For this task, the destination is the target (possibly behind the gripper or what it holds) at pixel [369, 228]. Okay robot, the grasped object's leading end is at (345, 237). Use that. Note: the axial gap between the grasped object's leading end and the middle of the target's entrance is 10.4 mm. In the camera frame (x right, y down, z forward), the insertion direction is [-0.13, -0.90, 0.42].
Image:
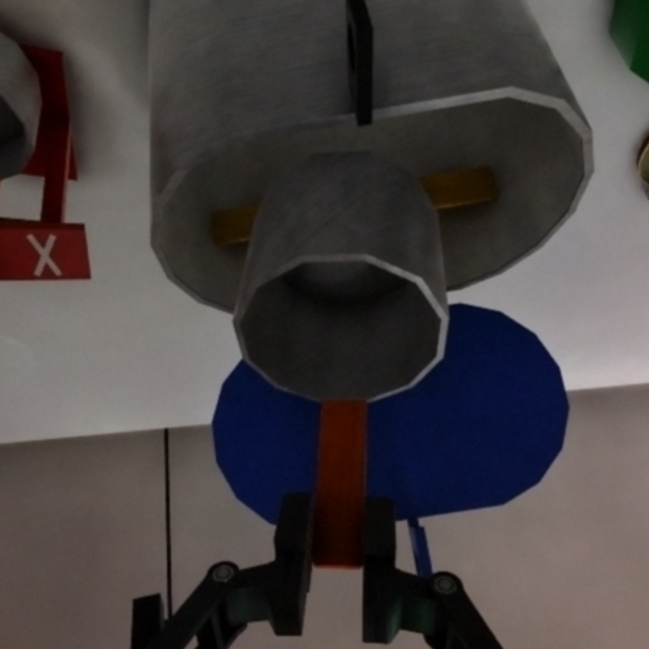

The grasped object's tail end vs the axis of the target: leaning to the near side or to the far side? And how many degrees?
near side, 13 degrees
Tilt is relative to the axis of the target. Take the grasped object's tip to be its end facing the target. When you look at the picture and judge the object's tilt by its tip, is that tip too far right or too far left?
The tip is too far right.
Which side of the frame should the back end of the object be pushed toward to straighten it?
Right
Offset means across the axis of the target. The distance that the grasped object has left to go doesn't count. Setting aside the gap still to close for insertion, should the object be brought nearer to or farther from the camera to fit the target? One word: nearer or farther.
farther
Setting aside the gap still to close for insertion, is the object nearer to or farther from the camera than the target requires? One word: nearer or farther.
nearer
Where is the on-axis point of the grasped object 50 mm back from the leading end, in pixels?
(339, 351)
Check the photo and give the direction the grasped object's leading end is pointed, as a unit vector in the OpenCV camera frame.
[0.07, -0.81, 0.58]
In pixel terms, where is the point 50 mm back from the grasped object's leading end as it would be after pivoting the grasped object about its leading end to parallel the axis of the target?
(372, 369)
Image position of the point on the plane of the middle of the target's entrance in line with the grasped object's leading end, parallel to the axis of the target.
(340, 214)
